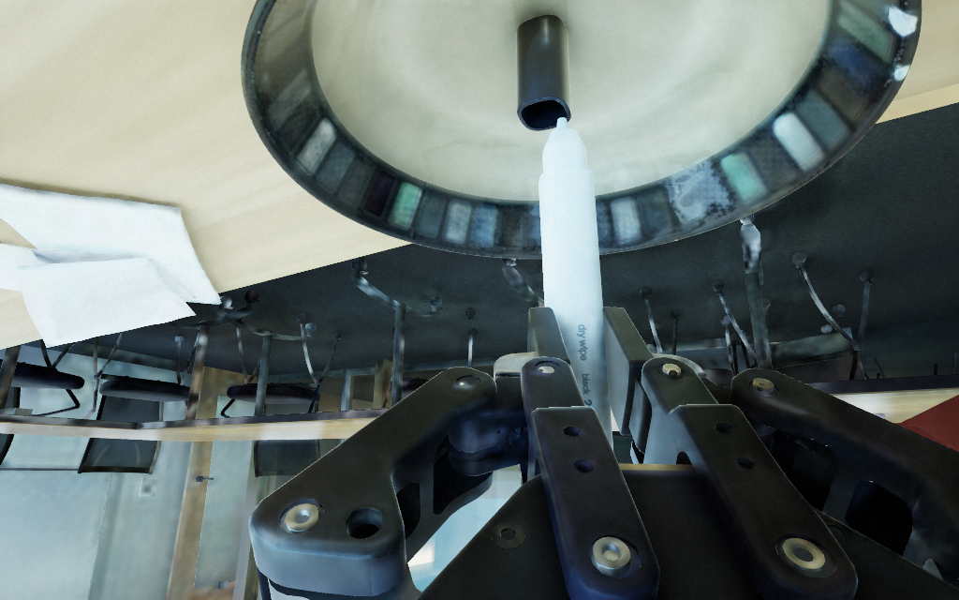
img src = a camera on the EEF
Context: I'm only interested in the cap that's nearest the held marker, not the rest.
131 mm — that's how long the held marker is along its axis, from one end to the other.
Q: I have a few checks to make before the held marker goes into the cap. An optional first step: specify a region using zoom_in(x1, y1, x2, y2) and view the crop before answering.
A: zoom_in(500, 50, 640, 190)
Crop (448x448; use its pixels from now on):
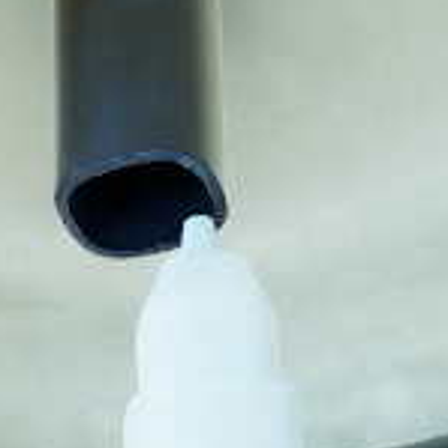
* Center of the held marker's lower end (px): (198,220)
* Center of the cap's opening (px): (141,207)
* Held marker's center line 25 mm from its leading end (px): (210,418)
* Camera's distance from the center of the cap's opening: 20.6 cm
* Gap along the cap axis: 0 mm
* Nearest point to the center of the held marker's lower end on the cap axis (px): (141,210)
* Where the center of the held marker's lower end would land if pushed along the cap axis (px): (197,217)
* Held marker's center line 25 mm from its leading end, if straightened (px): (206,421)
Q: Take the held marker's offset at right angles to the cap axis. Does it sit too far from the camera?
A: Yes.
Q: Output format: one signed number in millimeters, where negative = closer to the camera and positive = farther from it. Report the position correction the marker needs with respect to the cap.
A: -3
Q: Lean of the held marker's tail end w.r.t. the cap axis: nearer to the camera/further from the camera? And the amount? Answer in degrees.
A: Nearer, 1°
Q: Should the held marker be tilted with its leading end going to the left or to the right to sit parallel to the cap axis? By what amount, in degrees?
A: Right, 1°
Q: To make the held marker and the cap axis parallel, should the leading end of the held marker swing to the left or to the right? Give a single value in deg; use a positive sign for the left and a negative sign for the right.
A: -1
